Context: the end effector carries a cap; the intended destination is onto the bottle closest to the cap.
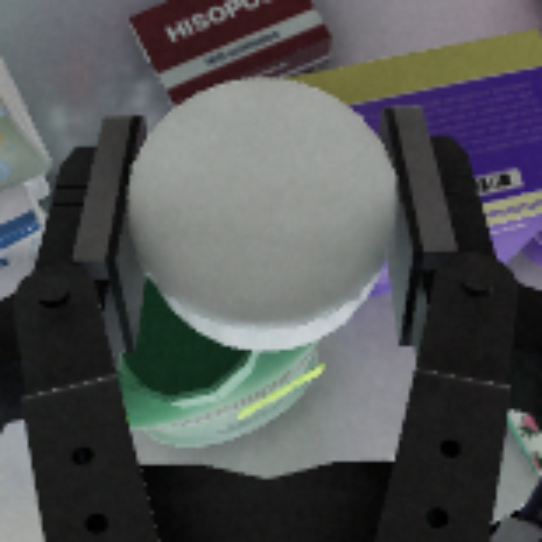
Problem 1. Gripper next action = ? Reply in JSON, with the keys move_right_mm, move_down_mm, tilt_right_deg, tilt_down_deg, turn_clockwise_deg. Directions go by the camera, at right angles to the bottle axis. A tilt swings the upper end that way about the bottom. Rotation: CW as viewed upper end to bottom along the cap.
{"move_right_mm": -20.0, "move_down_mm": 10.0, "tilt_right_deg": 0, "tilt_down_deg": -2, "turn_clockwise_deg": 0}

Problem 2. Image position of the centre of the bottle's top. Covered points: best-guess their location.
[174, 316]

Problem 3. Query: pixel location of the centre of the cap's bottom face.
[265, 241]

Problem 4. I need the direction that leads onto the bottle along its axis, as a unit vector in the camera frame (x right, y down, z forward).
[0.09, 0.24, 0.97]

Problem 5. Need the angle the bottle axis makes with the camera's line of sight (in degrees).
10

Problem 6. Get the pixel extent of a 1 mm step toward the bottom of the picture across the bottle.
4.6

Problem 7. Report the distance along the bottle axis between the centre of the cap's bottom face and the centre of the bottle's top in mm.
Hard to tell when looking along the axis: roughly 13 to 34 mm. A side view would help.

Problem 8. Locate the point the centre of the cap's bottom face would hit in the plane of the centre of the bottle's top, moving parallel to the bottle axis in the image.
[266, 269]

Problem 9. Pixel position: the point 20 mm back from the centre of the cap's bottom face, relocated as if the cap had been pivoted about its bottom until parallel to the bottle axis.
[263, 215]

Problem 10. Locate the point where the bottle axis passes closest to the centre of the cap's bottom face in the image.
[158, 296]

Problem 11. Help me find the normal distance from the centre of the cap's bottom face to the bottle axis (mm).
22.4
